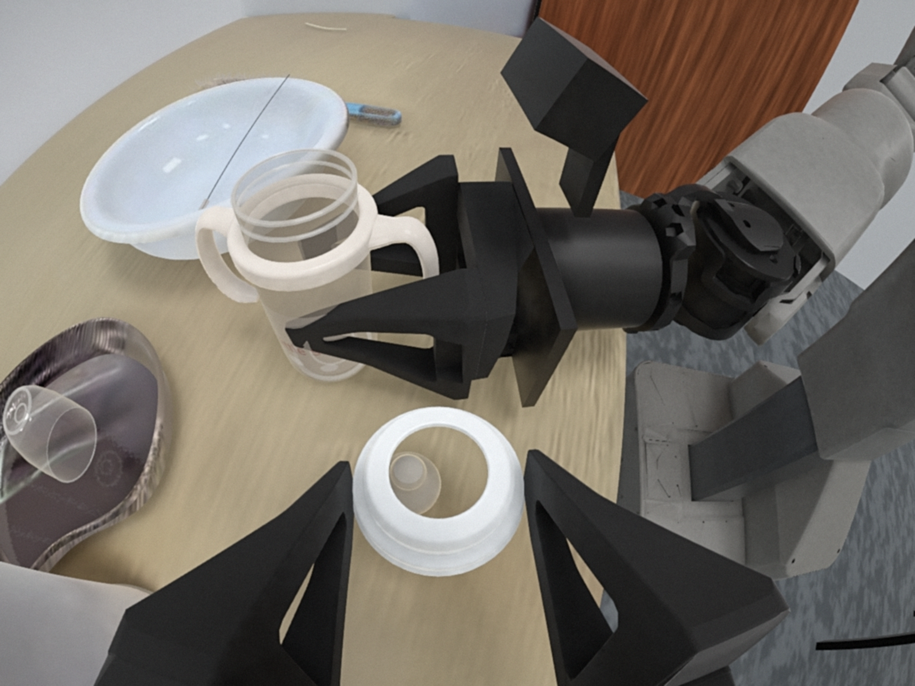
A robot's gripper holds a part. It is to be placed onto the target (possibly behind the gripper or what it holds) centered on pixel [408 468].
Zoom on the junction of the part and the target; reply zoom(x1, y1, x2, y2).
zoom(330, 380, 560, 610)
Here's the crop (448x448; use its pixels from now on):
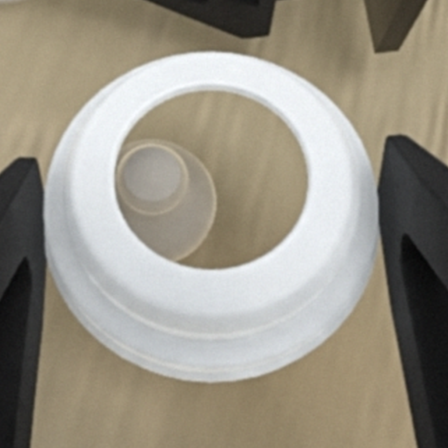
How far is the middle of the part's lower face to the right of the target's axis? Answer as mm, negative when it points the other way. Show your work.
Bottom at (210, 217), target at (152, 172)
Gap along the axis ≈ 7.7 mm
Pushed straight on, it lands at (207, 225)
Its miss has a component of 57.0 px to the right
Scale that way ≈ 6.07 px/mm
Offset = 57.0 / 6.07 = 9.4 mm
=> +9.4
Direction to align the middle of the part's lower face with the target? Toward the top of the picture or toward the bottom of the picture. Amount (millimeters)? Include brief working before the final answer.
Bottom at (210, 217), target at (152, 172)
Gap along the axis ≈ 7.7 mm
Pushed straight on, it lands at (207, 225)
Its miss has a component of 50.9 px toward the bottom of the picture
Scale that way ≈ 5.82 px/mm
Offset = 50.9 / 5.82 = 8.7 mm
=> up, 8.7 mm
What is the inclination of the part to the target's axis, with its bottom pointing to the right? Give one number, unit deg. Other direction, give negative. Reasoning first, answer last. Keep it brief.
Bottom at (210, 217)
20 mm back along its center line: (211, 181)
If it were straight, that would be at (221, 191)
The difference has a component of 10.2 px to the left
At about 7.67 px/mm, that's 10.2 / 7.67 = 1.3 mm
Its tail end leans asin(1.3 / 20) = 4° that way, so its bottom points to the right
=> +4
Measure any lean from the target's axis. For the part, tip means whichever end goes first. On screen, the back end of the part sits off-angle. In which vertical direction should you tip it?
Down
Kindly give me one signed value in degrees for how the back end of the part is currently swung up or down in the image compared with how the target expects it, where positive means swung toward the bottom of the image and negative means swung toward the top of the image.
-4°
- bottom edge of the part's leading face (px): (209, 382)
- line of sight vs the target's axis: 13 degrees
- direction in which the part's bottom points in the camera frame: [-0.05, 0.58, 0.81]
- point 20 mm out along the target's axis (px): (152, 140)
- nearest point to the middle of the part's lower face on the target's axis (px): (152, 161)
